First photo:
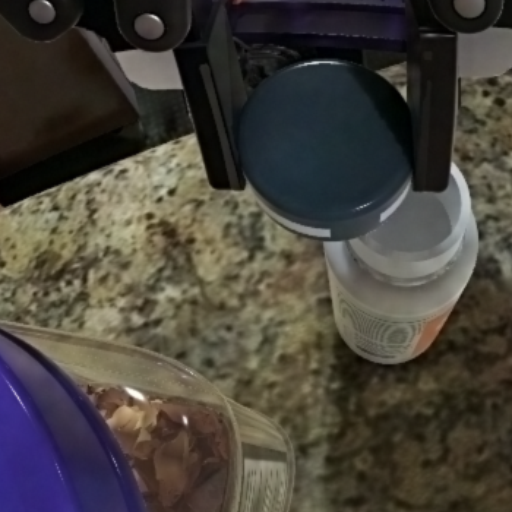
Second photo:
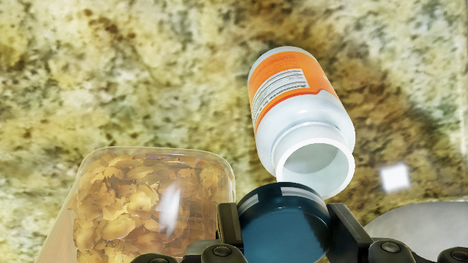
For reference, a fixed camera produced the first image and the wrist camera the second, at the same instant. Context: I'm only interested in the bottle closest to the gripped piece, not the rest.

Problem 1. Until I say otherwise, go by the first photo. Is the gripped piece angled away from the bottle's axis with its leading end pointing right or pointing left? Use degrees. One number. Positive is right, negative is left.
-1.5
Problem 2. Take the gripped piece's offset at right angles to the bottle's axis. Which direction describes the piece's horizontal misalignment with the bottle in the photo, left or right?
Left
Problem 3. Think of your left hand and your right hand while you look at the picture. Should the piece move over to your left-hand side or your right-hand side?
It should move over to the right-hand side.
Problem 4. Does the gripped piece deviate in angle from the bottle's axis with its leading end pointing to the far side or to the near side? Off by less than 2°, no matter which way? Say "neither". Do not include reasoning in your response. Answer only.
Far side
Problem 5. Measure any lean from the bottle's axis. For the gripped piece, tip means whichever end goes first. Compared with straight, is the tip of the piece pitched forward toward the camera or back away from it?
The tip is pitched back away from the camera.
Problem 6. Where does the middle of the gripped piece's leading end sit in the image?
(329, 161)
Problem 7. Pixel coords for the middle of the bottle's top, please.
(406, 197)
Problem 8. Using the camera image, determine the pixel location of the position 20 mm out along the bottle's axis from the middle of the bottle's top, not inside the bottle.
(410, 157)
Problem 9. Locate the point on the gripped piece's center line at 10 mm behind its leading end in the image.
(326, 138)
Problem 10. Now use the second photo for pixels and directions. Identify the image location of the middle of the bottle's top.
(315, 171)
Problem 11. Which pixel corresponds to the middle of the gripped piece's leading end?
(279, 216)
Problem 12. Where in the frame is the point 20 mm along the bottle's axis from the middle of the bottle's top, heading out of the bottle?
(325, 199)
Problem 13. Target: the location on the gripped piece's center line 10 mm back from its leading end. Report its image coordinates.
(283, 235)
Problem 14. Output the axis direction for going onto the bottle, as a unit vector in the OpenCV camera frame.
[-0.03, -0.51, 0.86]
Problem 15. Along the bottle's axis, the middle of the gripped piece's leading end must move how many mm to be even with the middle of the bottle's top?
25.3 mm
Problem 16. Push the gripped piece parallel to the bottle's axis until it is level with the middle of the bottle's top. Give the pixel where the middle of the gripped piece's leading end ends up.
(272, 179)
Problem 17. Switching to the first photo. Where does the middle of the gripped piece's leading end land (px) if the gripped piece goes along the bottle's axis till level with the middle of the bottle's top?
(335, 211)
